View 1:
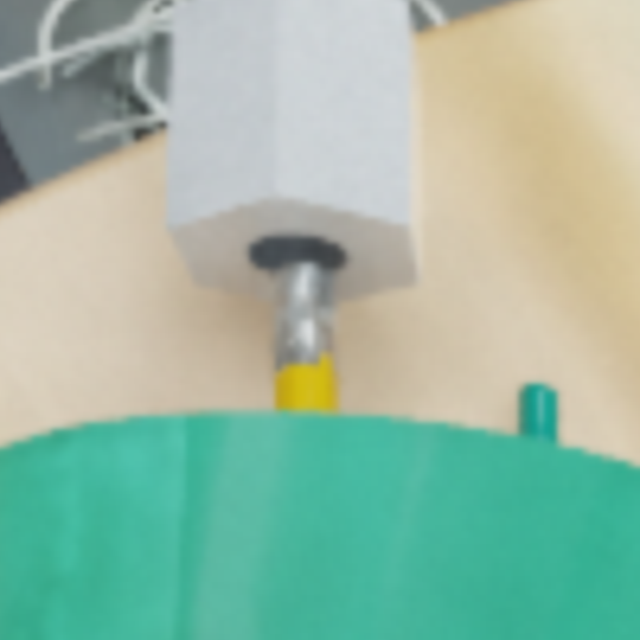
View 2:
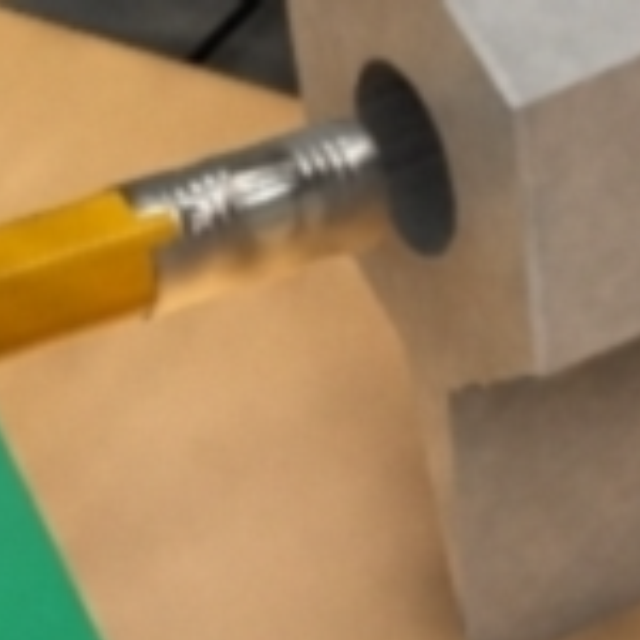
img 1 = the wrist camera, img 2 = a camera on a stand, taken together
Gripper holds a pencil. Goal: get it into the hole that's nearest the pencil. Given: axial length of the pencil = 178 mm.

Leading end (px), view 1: (302, 279)
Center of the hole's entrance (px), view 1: (296, 255)
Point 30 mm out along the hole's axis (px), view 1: (291, 473)
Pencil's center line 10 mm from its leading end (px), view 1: (305, 345)
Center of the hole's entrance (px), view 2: (403, 159)
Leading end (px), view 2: (354, 183)
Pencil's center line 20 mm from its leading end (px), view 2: (50, 281)
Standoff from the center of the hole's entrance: 3.6 mm
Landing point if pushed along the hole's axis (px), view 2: (409, 160)
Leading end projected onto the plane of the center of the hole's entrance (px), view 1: (303, 254)

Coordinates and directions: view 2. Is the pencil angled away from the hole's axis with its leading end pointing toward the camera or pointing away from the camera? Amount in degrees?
Away, 7°

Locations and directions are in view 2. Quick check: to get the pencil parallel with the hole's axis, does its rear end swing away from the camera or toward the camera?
Away

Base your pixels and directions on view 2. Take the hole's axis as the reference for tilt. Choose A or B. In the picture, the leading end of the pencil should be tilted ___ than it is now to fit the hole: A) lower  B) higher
B

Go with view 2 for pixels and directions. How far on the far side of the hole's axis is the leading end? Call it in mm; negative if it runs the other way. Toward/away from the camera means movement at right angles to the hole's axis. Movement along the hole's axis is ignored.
-0.8
